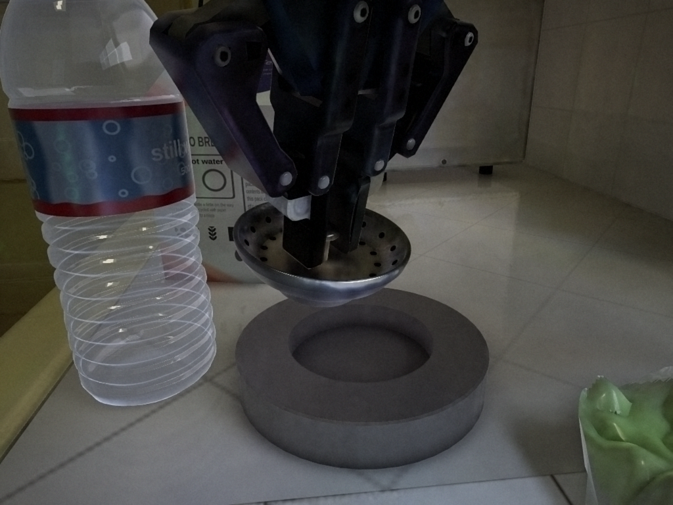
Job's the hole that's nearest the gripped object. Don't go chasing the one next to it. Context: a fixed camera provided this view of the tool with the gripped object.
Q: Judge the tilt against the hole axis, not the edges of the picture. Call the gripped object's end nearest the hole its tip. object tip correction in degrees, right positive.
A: 8
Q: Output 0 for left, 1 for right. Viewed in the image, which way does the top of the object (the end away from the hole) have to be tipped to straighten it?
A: 0
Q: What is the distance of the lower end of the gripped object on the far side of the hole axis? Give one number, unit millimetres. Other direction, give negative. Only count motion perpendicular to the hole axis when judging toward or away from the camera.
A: -3.0
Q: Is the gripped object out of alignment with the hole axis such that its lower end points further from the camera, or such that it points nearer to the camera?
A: further
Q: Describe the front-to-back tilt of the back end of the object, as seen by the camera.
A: Leaning toward the camera
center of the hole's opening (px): [360, 337]
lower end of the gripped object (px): [317, 282]
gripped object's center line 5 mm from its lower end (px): [318, 273]
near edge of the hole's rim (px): [364, 382]
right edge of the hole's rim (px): [432, 336]
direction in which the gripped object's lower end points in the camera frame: [-0.12, 0.86, 0.49]
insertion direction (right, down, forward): [0.02, 0.93, 0.36]
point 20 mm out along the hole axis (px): [360, 302]
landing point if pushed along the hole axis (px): [319, 341]
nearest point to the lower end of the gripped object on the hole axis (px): [360, 279]
